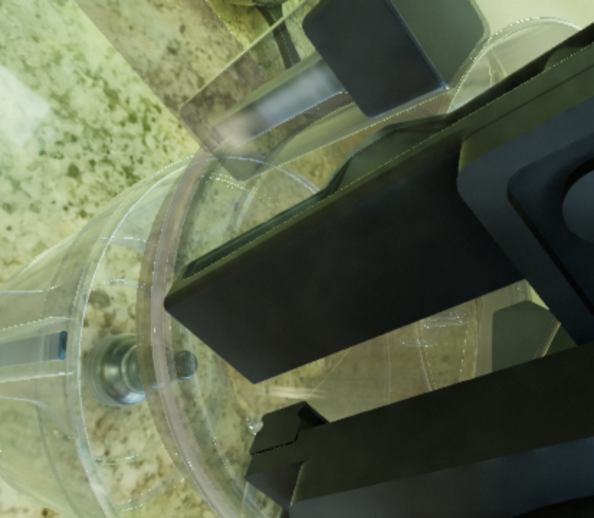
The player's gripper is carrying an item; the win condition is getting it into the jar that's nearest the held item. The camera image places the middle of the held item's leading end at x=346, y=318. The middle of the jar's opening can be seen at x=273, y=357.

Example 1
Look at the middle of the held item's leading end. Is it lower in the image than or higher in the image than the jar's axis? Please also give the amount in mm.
15 mm higher

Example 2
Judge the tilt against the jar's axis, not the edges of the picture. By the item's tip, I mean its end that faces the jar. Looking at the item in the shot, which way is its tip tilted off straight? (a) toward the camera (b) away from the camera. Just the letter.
b

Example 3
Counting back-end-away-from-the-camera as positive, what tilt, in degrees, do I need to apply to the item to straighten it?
12 degrees
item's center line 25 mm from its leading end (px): x=385, y=314
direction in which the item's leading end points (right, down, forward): [-0.64, 0.13, 0.76]
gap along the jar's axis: 47 mm
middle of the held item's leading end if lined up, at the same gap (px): x=349, y=351
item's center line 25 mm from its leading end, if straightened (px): x=393, y=312
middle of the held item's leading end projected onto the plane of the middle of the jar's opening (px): x=270, y=327
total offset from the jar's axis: 15 mm
